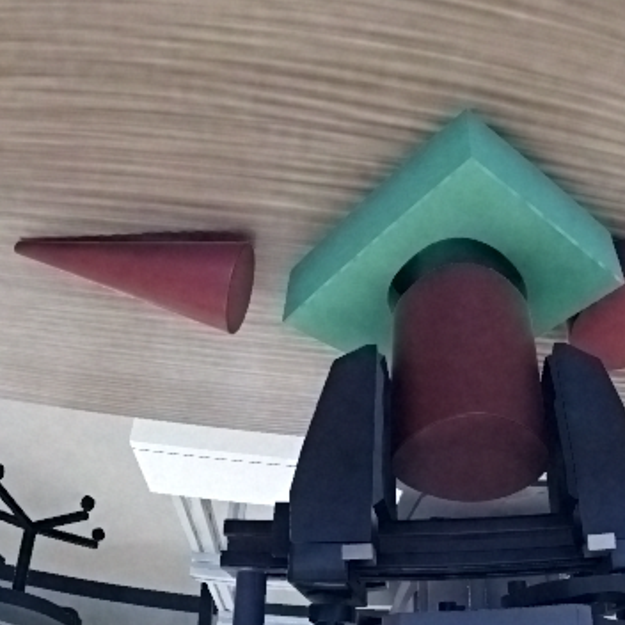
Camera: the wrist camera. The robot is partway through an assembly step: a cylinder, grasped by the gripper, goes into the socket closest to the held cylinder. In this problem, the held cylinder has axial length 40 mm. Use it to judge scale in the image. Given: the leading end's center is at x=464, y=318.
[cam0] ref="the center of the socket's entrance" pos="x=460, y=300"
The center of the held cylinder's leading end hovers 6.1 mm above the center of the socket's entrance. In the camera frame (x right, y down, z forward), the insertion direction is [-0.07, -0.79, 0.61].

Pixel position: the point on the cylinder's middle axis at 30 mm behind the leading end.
x=474, y=423
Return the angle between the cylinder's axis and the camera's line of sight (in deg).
50°
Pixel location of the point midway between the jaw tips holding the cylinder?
x=466, y=369
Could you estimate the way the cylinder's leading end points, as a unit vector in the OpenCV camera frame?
[-0.08, -0.78, 0.62]
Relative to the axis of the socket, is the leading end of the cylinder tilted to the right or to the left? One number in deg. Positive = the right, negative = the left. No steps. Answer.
0
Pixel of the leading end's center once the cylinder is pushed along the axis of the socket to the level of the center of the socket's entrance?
x=462, y=300
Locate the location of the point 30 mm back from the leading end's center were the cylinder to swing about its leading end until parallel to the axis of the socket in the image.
x=472, y=424
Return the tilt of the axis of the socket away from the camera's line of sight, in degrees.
49°
